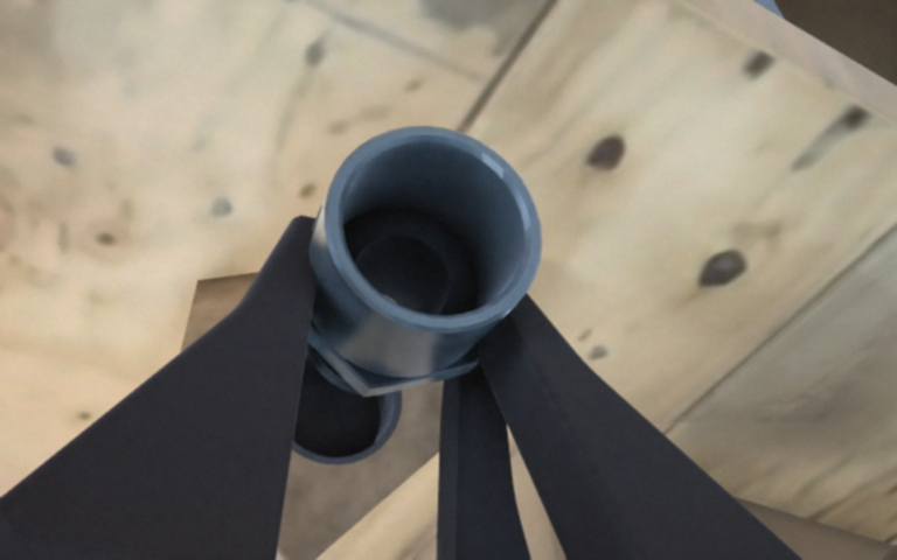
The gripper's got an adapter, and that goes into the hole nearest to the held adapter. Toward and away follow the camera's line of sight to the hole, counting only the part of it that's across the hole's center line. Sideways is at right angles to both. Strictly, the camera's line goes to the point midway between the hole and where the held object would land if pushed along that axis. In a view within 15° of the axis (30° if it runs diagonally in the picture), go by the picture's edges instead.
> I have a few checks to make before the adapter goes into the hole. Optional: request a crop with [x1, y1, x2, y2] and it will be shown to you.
[150, 130, 550, 530]
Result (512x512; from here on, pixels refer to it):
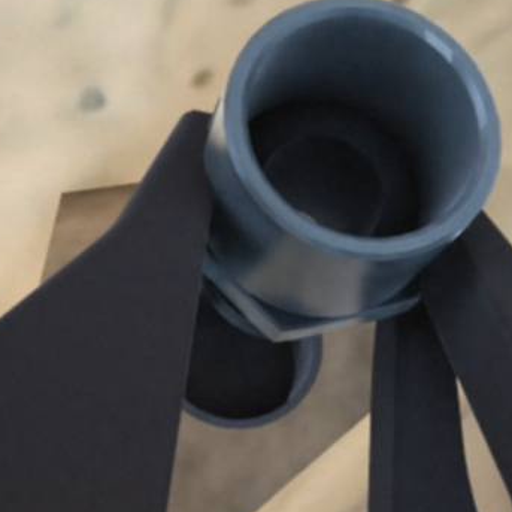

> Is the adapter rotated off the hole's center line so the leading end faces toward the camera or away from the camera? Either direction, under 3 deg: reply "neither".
neither

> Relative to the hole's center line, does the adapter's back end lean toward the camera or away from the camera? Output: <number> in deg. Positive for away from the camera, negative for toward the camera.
-0.9

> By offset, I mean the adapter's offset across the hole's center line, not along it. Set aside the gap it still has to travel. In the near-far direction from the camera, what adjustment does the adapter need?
Move it nearer the camera.

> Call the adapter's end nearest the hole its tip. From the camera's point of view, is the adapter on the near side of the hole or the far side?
The far side.
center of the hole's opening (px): [237, 342]
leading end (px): [280, 258]
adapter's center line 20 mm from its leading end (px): [315, 203]
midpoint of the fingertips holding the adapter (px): [303, 176]
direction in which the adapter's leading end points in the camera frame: [-0.26, 0.34, 0.90]
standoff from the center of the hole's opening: 33.2 mm
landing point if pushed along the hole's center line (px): [241, 329]
